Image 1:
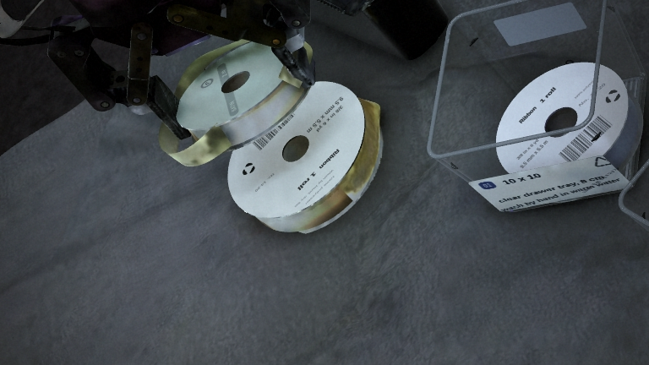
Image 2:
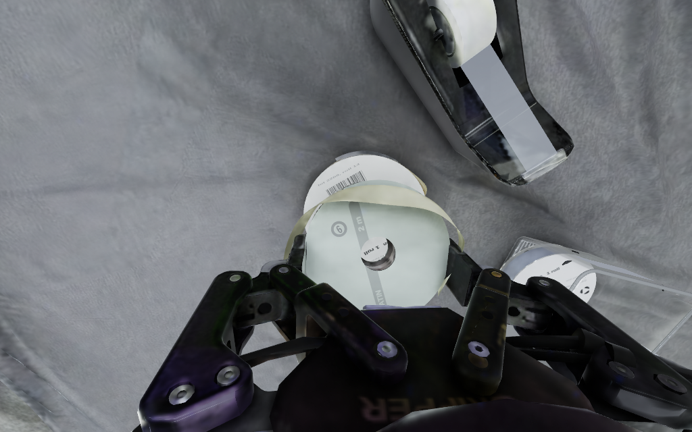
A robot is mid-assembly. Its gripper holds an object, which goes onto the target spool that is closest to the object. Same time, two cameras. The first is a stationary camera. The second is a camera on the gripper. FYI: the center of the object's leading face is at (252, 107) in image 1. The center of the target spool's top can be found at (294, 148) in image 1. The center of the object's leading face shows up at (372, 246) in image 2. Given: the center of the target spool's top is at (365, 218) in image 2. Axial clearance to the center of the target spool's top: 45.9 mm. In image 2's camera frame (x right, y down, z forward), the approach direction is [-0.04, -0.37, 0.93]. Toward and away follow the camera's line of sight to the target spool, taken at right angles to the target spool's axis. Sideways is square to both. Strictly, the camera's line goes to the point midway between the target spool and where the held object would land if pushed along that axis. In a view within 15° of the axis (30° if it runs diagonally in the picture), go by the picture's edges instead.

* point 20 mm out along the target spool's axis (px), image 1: (277, 130)
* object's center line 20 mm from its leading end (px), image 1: (235, 81)
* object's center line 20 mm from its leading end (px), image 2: (378, 254)
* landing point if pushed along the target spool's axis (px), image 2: (364, 219)
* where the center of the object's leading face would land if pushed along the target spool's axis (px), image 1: (293, 149)
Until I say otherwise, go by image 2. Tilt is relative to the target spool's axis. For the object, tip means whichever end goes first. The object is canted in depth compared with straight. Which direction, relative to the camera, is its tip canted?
Away from the camera
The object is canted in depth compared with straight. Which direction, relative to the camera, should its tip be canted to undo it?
Toward the camera
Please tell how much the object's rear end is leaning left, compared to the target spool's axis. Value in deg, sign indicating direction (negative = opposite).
-5.7
